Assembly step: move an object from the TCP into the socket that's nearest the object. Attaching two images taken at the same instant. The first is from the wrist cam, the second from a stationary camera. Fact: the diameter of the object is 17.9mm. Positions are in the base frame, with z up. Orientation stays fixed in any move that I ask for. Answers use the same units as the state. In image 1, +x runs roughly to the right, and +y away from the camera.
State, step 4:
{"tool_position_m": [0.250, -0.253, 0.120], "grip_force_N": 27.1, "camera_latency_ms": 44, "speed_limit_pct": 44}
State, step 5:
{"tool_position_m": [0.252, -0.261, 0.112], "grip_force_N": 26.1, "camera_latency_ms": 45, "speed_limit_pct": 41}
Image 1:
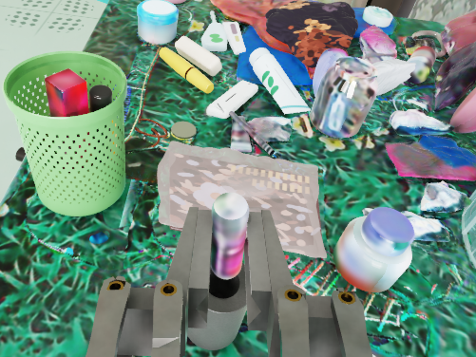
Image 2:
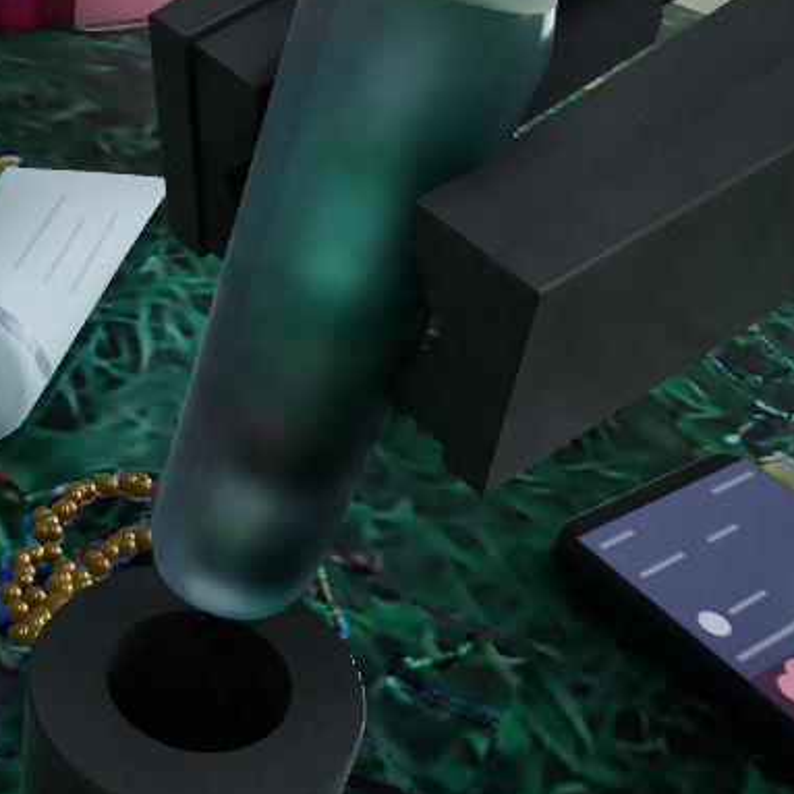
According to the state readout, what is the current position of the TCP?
[0.252, -0.261, 0.112]

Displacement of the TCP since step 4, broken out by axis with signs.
[0.002, -0.008, -0.008]

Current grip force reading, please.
26.1 N

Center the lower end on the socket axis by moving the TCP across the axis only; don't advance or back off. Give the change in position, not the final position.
[0.000, 0.000, 0.000]

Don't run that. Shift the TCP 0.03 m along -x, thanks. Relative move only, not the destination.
[-0.030, 0.000, 0.000]
